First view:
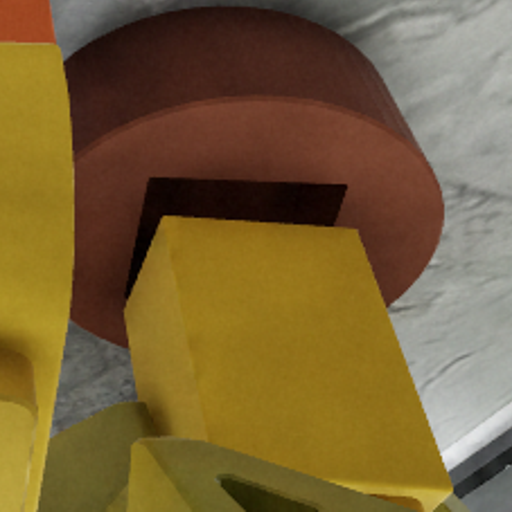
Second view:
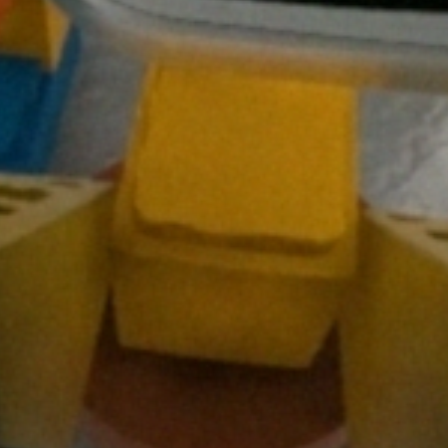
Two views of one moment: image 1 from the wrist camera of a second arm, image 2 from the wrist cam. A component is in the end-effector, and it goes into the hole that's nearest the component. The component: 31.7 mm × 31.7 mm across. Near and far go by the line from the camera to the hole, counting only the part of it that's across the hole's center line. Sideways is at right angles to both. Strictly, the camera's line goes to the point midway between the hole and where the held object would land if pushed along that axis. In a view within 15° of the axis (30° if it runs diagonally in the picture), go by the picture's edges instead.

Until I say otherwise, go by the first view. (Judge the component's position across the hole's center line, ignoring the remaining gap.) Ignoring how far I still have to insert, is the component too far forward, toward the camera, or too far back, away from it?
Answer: It's too far back.

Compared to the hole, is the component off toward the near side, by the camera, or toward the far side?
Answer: Toward the far side, 1.8 mm.

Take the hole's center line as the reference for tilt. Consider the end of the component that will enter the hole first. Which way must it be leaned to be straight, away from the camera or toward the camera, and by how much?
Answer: Away from the camera, 7°

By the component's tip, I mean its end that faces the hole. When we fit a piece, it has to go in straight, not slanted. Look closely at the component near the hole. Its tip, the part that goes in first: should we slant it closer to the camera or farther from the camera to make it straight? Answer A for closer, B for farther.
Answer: B

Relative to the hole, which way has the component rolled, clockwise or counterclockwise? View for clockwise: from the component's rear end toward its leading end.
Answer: Clockwise

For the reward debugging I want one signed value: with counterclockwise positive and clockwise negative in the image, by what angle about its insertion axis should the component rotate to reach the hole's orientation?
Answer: 3°

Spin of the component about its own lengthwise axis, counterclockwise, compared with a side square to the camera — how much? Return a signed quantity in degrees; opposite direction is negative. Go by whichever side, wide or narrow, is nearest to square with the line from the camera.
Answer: -22

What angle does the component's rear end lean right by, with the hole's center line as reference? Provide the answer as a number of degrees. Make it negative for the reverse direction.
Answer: -2

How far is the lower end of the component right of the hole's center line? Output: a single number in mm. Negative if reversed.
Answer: -0.8
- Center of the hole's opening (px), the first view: [230, 244]
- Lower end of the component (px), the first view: [233, 272]
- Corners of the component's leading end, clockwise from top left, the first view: [162, 214], [358, 228], [297, 324], [122, 311]
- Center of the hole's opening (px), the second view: [223, 279]
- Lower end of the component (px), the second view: [223, 276]
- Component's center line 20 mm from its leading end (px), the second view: [232, 226]
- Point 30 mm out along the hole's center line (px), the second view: [236, 181]
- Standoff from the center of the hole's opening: 4.2 mm
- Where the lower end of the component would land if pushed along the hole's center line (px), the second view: [222, 288]
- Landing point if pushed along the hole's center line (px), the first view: [227, 251]

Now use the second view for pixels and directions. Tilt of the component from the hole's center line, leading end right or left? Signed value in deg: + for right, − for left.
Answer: -1
